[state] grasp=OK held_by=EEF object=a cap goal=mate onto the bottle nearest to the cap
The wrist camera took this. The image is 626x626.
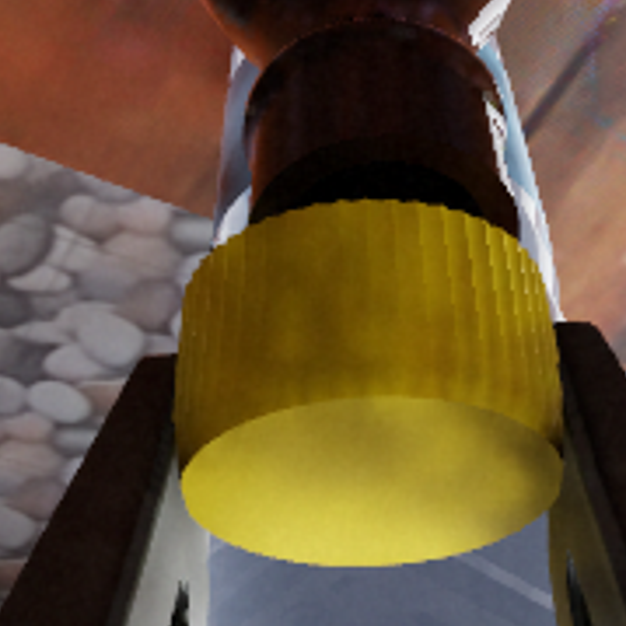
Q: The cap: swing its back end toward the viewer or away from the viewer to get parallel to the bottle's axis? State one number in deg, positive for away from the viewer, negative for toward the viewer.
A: -10.7

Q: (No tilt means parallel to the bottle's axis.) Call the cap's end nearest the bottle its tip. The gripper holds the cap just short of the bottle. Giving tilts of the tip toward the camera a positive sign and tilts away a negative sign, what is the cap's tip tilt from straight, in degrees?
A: +10.7°

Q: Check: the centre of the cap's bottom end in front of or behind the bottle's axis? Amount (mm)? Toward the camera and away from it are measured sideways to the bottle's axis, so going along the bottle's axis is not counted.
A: behind, 0.5 mm
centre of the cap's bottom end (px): x=364, y=305
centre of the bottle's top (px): x=383, y=240
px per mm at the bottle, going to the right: 10.9
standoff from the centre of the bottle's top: 6.2 mm
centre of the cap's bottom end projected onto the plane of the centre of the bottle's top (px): x=361, y=246
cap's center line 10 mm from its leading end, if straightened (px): x=371, y=418
